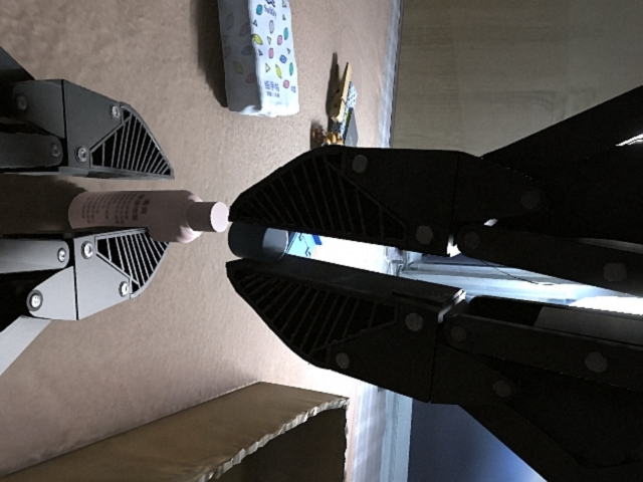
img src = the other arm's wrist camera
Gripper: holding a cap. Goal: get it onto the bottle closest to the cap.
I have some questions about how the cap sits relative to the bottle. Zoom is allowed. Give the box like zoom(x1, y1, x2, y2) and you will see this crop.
zoom(150, 140, 300, 290)
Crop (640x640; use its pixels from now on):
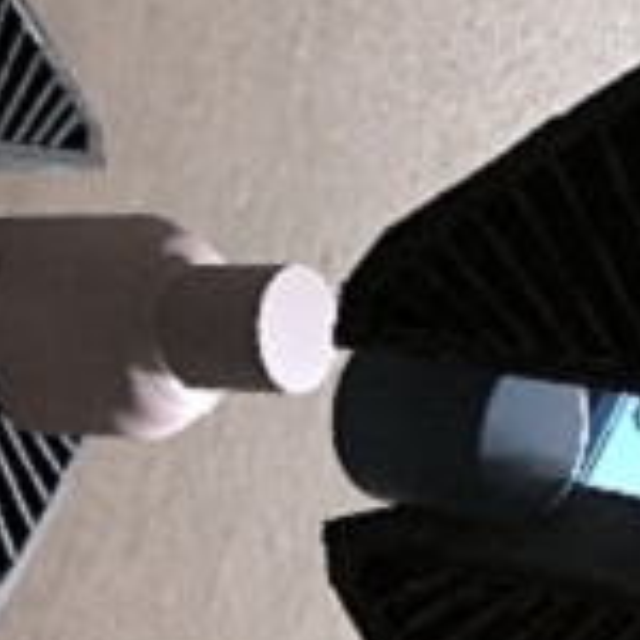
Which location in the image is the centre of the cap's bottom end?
x=392, y=409
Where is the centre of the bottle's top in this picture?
x=300, y=329
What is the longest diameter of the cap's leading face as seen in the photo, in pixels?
184 px
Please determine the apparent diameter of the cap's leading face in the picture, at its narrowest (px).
125 px
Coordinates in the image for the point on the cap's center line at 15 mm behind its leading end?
x=534, y=435
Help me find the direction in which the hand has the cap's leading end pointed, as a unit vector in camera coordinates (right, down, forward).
[-0.84, -0.14, 0.53]
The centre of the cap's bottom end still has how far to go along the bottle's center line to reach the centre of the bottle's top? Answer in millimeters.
14.4 mm
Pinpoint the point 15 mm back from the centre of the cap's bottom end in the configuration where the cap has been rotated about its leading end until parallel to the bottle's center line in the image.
x=550, y=414
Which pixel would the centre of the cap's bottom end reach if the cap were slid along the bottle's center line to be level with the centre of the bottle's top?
x=252, y=404
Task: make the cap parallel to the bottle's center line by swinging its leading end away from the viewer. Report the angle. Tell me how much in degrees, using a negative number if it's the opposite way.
-8.0
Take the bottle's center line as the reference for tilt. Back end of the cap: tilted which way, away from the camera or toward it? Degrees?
Toward the camera, 8.0°
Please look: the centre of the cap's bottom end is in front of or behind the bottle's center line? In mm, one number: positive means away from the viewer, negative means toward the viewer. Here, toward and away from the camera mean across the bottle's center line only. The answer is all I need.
-6.3
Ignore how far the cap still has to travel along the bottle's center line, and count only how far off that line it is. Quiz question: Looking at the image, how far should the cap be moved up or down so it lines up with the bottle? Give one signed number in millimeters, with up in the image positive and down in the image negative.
+6.7 mm
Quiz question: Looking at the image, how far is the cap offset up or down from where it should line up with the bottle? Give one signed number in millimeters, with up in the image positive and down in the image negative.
-6.7 mm
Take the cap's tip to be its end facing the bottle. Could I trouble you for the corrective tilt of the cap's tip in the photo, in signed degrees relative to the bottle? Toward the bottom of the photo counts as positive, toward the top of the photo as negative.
+6.2°
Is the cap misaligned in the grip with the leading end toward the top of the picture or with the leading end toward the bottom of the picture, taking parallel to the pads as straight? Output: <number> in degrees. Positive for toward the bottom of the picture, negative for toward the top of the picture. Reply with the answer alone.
-0.1
